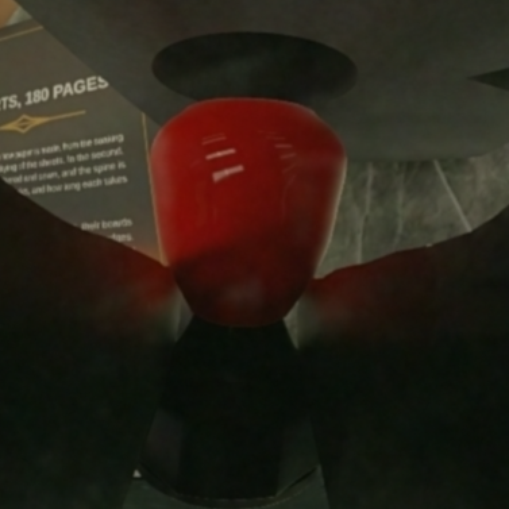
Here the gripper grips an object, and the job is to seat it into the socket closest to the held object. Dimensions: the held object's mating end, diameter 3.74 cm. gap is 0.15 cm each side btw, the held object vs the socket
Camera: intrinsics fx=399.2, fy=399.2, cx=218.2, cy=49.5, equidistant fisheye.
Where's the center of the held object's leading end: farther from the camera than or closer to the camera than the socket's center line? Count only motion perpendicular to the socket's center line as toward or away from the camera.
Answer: farther

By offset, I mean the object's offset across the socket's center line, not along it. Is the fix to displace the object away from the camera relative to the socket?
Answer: No

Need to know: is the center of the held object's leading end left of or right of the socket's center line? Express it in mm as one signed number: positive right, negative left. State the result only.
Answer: -0.5

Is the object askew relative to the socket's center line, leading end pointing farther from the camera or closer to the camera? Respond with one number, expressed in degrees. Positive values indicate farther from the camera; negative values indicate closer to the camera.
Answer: -6

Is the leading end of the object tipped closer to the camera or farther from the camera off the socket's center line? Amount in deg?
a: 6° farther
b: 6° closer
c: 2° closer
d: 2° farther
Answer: b

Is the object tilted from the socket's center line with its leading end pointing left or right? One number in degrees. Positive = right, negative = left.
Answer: -1
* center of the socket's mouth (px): (254, 80)
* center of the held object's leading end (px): (250, 106)
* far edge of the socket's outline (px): (252, 109)
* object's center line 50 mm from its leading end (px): (236, 350)
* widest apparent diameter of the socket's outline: 207 px
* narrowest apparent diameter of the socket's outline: 78 px
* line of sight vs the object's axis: 79°
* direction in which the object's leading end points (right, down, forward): [0.06, -0.94, 0.33]
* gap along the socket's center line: 4.5 mm
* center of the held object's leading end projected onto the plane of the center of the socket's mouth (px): (252, 85)
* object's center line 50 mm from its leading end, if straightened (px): (231, 359)
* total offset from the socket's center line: 2.9 mm
